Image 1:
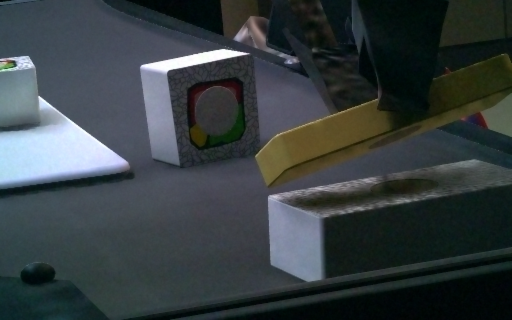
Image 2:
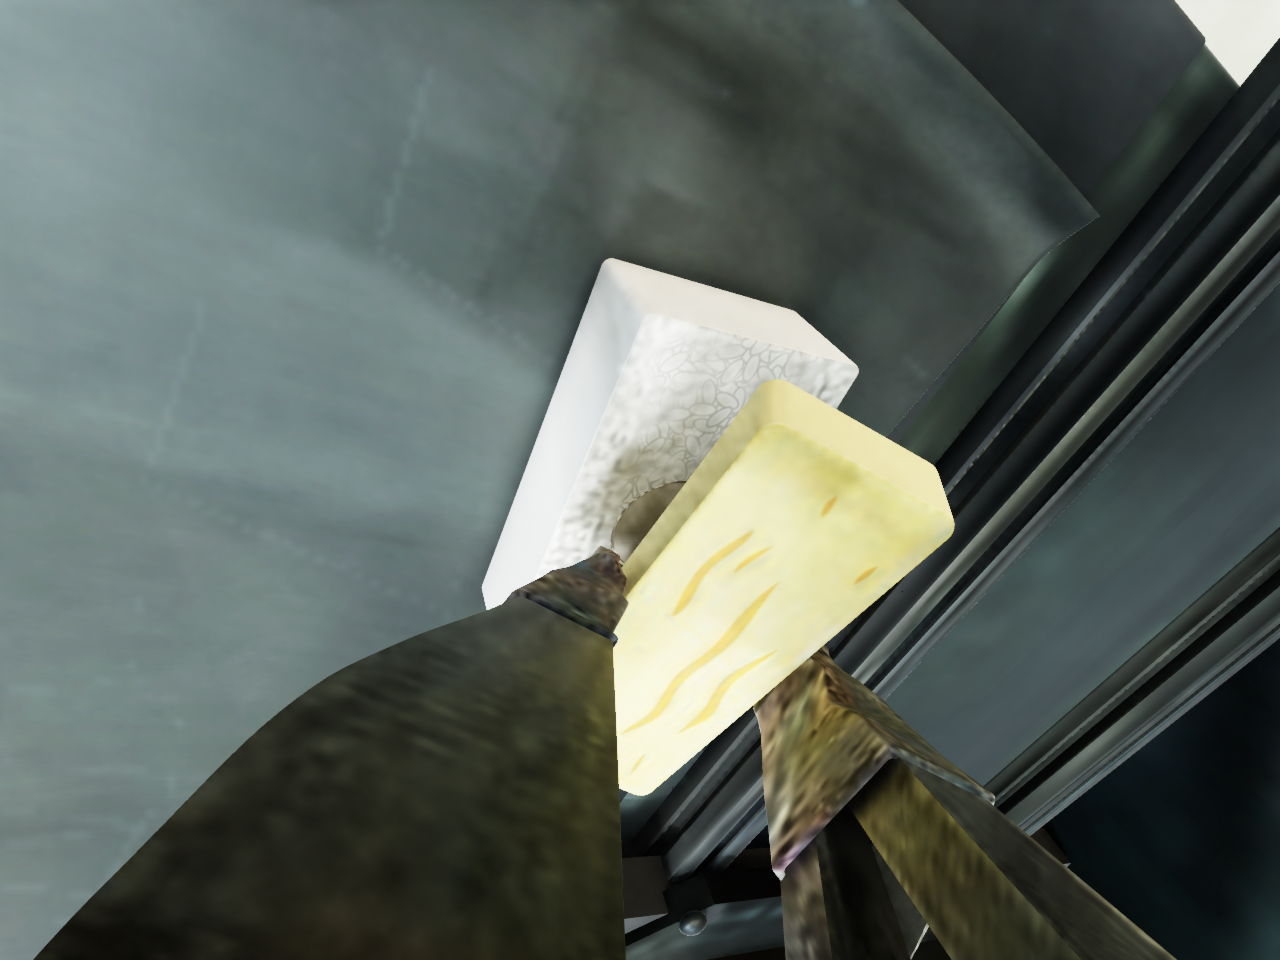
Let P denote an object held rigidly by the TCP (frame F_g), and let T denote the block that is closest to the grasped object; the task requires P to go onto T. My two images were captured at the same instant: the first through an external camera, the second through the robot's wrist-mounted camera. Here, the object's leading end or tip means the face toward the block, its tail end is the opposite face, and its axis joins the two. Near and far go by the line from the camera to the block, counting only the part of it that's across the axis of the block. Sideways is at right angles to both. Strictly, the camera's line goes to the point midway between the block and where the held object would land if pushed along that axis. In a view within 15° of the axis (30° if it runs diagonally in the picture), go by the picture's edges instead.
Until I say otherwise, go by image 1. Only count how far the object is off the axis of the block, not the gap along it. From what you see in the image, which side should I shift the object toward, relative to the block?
The right
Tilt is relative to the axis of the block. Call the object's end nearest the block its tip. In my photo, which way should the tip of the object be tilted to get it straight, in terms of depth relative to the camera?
Away from the camera
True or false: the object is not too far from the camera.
True
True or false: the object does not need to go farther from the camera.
False
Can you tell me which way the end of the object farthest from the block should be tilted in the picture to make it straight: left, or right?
Right
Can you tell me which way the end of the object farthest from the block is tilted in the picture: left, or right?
Left
